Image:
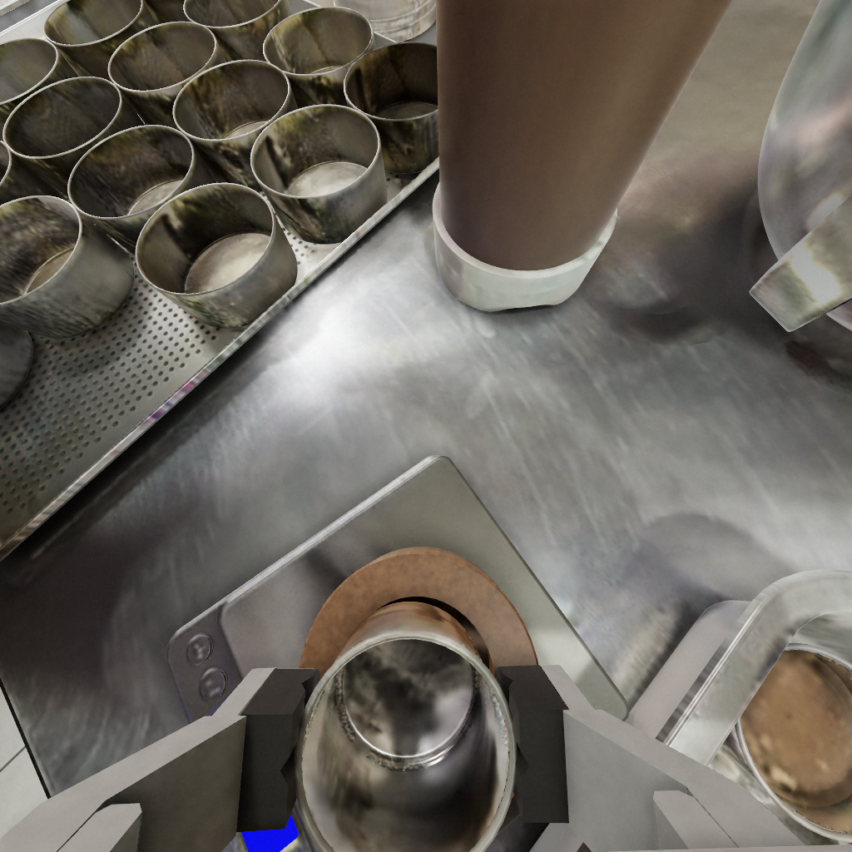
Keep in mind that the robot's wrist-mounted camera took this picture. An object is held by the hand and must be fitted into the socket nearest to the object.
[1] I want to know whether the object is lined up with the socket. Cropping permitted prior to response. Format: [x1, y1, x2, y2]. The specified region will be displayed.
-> [170, 420, 590, 840]
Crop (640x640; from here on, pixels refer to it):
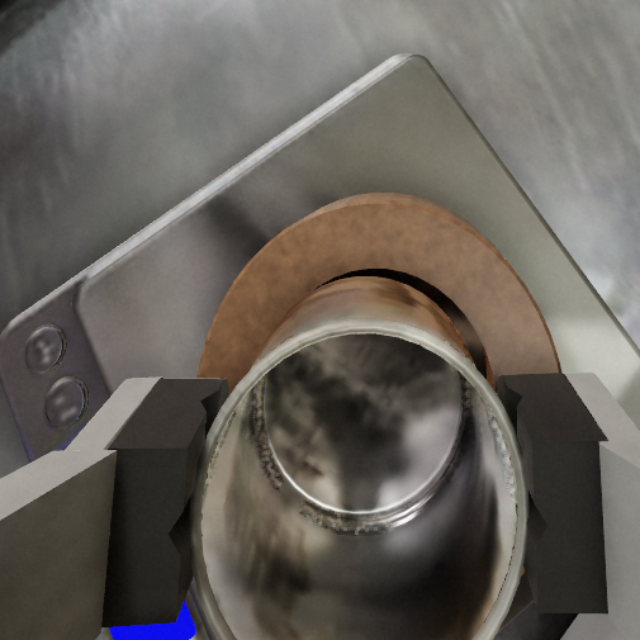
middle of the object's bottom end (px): [363, 394]
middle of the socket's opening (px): [376, 401]
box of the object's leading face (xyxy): [251, 273, 474, 525]
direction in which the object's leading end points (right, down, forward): [-0.04, 0.18, 0.98]
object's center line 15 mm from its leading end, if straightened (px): [352, 444]
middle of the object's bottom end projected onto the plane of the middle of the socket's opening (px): [365, 384]

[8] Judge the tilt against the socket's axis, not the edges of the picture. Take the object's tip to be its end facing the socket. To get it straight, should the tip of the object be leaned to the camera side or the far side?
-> Lean it 5° to the far side.

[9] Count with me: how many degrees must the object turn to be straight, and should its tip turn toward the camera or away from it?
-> 5 degrees, away from the camera.

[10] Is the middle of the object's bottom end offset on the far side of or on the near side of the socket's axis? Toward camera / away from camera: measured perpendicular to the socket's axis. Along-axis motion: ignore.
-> near side

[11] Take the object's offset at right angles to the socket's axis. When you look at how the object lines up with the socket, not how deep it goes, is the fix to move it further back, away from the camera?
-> Yes

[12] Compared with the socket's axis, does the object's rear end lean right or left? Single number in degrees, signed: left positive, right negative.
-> -7
